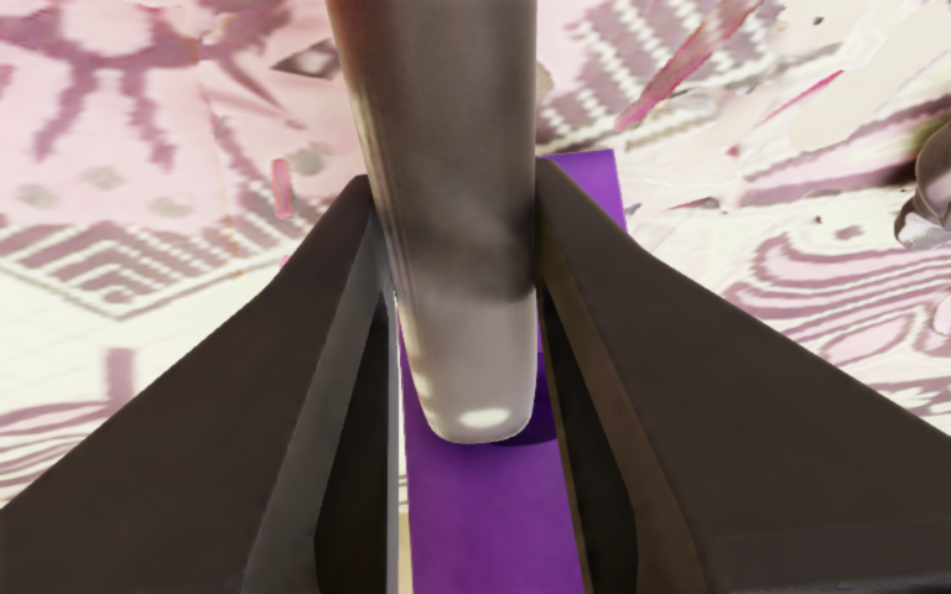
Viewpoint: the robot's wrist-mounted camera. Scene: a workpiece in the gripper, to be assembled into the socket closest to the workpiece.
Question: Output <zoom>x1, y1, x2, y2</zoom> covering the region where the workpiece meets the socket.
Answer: <zoom>300, 194, 700, 594</zoom>
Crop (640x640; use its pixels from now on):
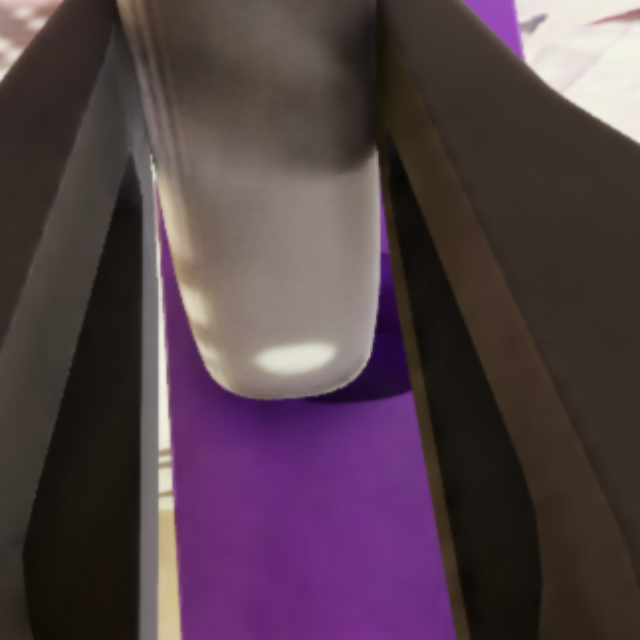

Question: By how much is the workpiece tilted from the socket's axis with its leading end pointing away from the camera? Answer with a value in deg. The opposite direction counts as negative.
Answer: -1

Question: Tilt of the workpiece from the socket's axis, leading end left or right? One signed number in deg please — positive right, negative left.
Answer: 0

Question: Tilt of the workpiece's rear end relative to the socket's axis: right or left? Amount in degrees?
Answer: 0°

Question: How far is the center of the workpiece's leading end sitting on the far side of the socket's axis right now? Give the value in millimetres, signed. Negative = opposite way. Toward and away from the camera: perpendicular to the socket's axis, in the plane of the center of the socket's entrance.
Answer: -2

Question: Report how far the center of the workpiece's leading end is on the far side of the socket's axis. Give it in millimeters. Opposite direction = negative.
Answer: -2

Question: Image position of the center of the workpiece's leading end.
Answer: (286, 333)

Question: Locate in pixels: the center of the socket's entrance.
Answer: (349, 326)

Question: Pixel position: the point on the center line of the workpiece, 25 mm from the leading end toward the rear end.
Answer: (275, 238)

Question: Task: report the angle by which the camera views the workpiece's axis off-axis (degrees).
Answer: 21

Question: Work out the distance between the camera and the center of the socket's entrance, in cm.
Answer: 17.8 cm

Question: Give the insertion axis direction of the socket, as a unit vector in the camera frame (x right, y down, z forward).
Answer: [0.05, 0.44, 0.90]

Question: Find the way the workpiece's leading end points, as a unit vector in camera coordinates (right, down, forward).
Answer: [0.04, 0.45, 0.89]

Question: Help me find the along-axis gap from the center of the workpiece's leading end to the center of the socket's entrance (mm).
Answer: 3

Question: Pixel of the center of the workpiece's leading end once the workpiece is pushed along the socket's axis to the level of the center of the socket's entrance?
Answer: (287, 343)

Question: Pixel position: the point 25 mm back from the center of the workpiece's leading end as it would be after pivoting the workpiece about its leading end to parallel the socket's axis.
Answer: (274, 242)
